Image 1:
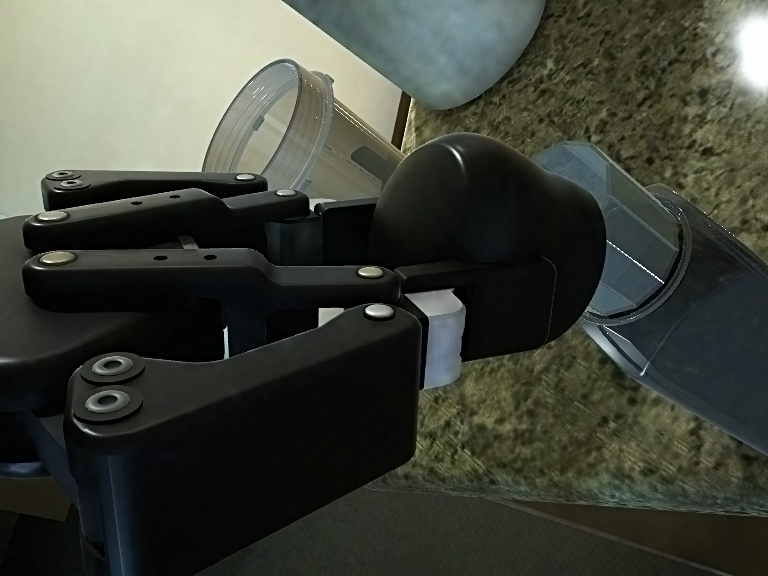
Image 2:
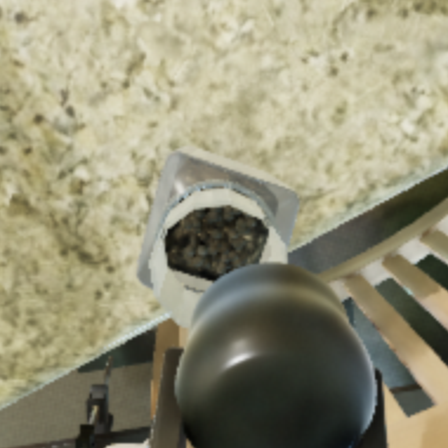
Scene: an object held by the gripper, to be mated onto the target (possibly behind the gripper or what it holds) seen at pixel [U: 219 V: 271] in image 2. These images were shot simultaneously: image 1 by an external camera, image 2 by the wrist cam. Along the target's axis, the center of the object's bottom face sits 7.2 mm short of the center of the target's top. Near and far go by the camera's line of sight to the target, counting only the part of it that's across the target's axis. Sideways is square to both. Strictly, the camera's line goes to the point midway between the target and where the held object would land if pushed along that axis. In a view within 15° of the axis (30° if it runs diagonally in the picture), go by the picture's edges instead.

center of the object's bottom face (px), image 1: (535, 262)
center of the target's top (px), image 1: (548, 203)
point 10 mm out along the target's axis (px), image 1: (527, 187)
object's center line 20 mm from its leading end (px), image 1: (479, 242)
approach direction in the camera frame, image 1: [0.72, 0.37, 0.59]
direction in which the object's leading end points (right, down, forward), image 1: [0.81, 0.24, 0.54]
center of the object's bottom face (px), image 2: (268, 337)
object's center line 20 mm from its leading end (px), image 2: (272, 374)
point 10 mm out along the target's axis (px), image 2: (220, 280)
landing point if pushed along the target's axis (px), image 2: (266, 328)
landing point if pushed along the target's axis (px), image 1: (551, 273)
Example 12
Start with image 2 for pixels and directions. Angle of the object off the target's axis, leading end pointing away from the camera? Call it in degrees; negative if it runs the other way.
-9
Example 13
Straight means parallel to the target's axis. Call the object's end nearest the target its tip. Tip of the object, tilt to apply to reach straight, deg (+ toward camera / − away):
-9°
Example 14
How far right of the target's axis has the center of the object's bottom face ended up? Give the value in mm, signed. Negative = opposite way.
10
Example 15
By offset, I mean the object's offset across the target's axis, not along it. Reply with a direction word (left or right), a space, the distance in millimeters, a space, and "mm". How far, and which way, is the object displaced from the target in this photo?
right 10 mm
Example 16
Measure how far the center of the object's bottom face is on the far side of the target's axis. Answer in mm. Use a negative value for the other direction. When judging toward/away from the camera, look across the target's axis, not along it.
20
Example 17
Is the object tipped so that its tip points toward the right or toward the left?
Its tip points toward the right.
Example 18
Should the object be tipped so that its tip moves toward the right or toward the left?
Its tip should move toward the left.
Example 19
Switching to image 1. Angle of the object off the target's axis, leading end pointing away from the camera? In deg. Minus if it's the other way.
-1
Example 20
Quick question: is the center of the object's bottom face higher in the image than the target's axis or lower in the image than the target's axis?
lower
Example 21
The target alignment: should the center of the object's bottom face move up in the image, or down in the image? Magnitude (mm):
15 mm up
